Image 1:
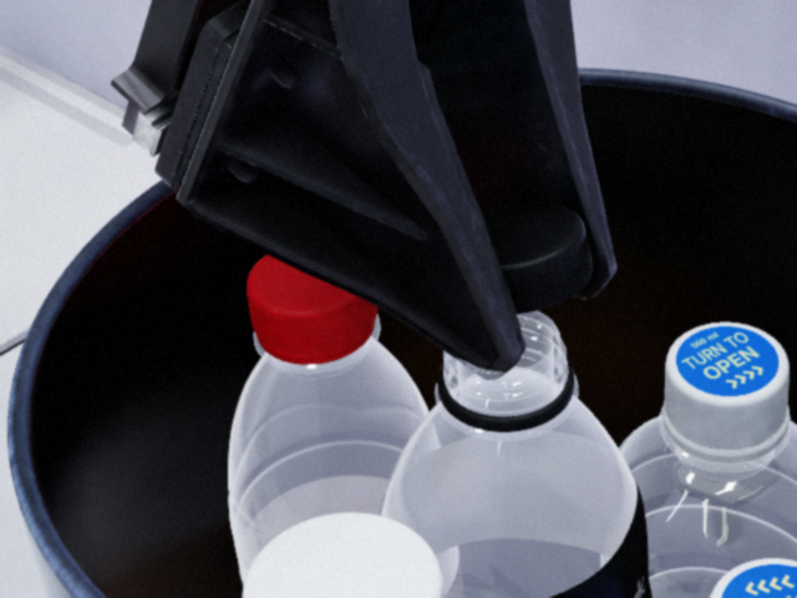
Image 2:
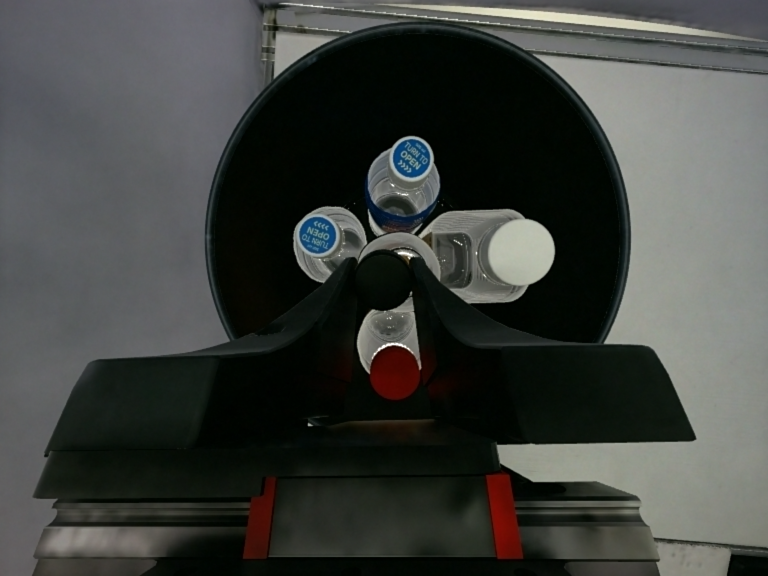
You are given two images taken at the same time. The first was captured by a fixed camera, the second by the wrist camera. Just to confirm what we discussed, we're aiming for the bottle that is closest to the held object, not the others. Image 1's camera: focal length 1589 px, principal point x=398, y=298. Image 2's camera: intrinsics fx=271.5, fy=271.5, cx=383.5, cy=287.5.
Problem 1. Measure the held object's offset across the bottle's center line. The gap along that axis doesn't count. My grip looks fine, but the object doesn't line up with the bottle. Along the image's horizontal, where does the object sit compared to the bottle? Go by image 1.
To the right of it.

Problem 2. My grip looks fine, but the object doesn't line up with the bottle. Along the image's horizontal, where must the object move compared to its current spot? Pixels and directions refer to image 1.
To the left of it.
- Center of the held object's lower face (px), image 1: x=525, y=278
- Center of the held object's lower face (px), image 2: x=383, y=277

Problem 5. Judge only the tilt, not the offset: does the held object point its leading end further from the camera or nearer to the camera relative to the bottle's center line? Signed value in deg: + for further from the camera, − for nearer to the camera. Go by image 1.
-8
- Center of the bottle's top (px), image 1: x=504, y=338
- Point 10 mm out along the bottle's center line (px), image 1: x=502, y=303
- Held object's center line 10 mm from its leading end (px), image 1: x=517, y=239

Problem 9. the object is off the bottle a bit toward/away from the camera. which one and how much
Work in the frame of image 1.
away, 10.1 mm

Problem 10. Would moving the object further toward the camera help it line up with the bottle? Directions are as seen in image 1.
Yes
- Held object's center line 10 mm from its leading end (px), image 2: x=382, y=282
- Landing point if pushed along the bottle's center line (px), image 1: x=526, y=309
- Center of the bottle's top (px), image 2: x=403, y=273

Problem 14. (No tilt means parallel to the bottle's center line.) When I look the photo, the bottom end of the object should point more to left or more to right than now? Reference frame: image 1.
left

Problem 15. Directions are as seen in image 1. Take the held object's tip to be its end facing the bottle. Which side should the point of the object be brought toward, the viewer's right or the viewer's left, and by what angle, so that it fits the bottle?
The viewer's left, 8°
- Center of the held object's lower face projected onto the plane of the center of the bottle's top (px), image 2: x=383, y=277
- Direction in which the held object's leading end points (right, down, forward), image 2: [0.02, -0.26, 0.96]

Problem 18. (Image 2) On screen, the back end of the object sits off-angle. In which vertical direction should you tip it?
Up

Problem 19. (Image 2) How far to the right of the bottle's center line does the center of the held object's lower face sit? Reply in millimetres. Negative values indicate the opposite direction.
-11.1

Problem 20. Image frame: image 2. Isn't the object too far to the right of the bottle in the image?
No
